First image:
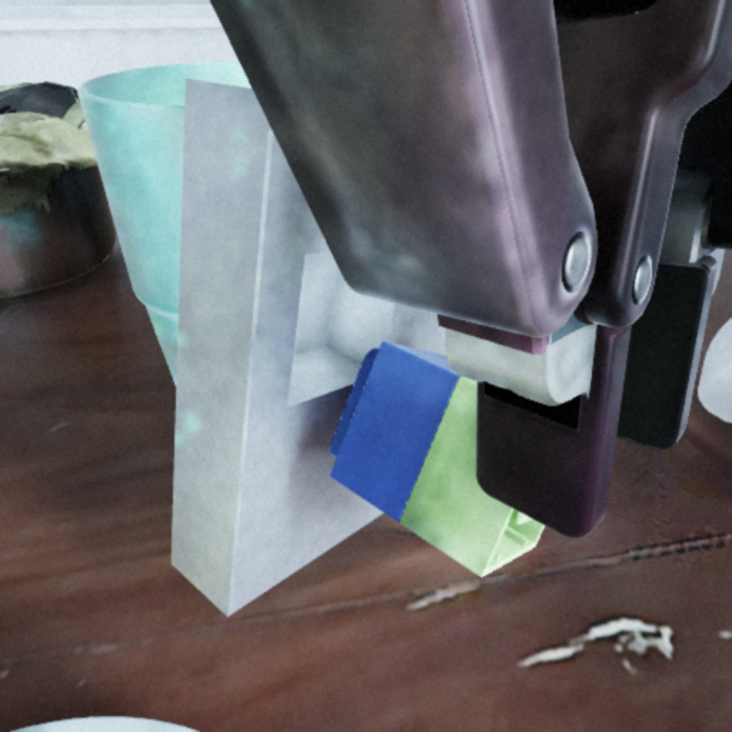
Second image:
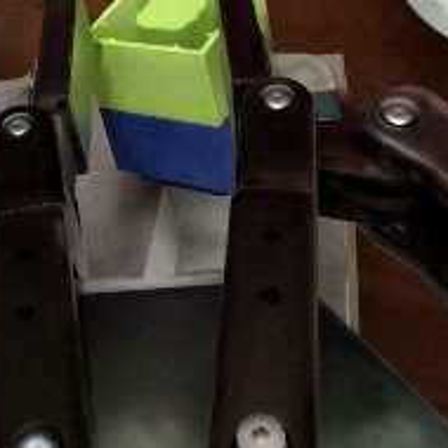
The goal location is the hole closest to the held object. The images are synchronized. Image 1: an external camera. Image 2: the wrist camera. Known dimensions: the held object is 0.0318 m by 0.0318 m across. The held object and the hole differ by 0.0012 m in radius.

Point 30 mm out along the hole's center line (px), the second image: (197, 135)
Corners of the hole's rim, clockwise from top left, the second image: (163, 185), (297, 180), (293, 291), (140, 291)
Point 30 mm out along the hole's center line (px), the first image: (460, 370)
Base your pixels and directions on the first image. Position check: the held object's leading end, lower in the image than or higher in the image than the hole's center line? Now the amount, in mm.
14 mm lower
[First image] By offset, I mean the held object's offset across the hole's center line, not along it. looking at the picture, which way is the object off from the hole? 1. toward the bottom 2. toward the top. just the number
1
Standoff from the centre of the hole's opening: 9 mm
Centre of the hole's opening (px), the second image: (222, 233)
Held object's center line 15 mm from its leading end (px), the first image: (428, 430)
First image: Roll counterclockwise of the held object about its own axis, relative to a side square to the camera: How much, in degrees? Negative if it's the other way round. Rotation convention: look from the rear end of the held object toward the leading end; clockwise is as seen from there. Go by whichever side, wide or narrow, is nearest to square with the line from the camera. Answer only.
+13.0
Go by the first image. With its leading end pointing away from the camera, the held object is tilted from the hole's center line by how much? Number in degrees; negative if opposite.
0.0
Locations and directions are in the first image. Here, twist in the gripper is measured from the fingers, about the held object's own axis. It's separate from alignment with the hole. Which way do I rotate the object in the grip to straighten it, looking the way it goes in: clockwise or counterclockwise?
counterclockwise
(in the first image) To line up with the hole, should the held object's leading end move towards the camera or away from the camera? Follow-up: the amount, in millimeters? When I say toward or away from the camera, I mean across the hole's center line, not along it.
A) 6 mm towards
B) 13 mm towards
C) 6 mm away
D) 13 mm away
B
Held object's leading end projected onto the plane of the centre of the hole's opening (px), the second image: (211, 179)
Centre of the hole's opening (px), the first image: (349, 322)
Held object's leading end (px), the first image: (378, 403)
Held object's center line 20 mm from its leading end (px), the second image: (189, 89)
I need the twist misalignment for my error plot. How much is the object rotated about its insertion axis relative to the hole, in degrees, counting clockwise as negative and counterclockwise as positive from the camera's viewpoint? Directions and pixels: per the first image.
-18.3°
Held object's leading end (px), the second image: (204, 153)
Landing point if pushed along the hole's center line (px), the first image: (351, 389)
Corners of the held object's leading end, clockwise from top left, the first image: (367, 345), (424, 357), (386, 451), (324, 455)
